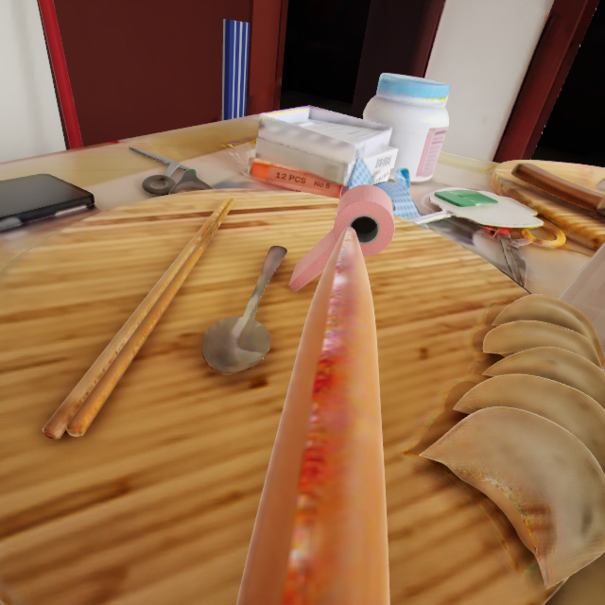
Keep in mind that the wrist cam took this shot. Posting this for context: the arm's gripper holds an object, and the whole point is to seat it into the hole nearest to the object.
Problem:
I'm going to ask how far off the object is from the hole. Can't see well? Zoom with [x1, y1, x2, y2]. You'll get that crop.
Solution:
[310, 180, 410, 280]
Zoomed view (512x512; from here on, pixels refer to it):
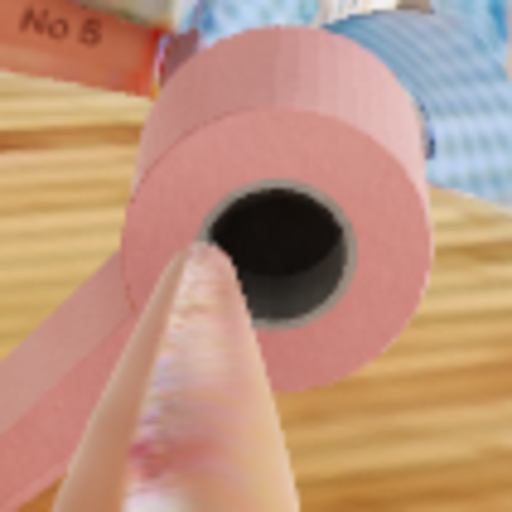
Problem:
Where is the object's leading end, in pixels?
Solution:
(201, 263)
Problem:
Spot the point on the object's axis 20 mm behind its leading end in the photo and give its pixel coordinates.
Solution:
(193, 344)
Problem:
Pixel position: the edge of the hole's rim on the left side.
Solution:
(203, 252)
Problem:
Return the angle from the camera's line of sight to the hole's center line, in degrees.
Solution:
23
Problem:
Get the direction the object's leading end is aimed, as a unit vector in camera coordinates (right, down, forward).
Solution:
[0.14, -0.54, 0.83]
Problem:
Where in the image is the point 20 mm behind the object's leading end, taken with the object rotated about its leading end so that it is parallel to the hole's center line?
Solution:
(192, 345)
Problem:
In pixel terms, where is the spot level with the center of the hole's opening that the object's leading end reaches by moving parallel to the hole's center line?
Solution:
(206, 226)
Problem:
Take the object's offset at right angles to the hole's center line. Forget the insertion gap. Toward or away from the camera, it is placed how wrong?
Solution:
Too much toward the camera
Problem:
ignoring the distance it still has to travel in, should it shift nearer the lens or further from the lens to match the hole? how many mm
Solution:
further from the lens, 3.1 mm
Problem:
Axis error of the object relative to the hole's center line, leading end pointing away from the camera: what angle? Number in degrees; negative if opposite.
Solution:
0
